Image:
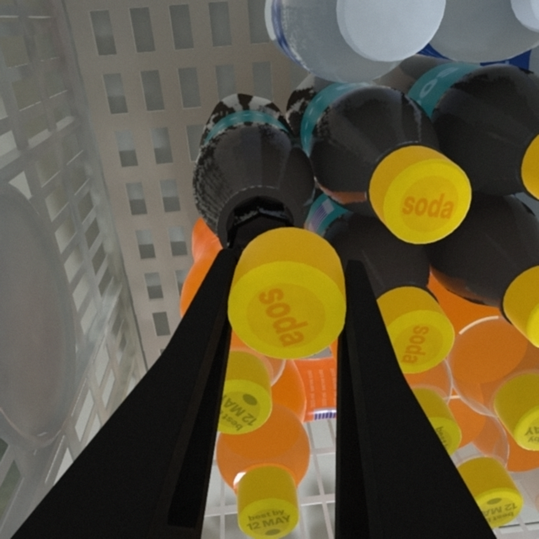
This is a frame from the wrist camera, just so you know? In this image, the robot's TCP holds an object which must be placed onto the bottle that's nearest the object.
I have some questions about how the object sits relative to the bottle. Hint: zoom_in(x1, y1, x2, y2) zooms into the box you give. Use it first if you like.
zoom_in(160, 140, 410, 390)
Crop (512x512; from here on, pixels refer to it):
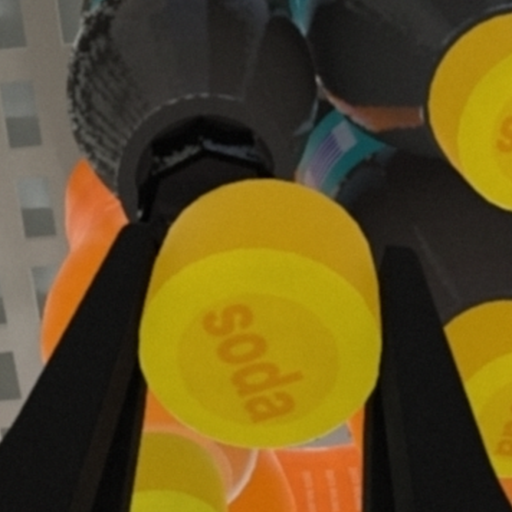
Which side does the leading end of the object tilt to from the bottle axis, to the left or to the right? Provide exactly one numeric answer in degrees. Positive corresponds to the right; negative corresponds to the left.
9.3
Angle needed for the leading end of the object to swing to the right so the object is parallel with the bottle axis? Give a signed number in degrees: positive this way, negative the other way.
-9.3
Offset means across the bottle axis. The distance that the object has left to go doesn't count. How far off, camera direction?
3.3 mm too close to the camera.
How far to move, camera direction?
3.3 mm away from the camera.
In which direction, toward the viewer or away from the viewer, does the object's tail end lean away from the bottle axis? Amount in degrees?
1.0° away
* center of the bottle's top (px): (212, 218)
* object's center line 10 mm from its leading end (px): (261, 318)
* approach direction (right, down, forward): [-0.08, -0.45, 0.89]
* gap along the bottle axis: 28.3 mm
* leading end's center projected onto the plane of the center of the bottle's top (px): (244, 192)
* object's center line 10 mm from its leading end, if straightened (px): (274, 315)
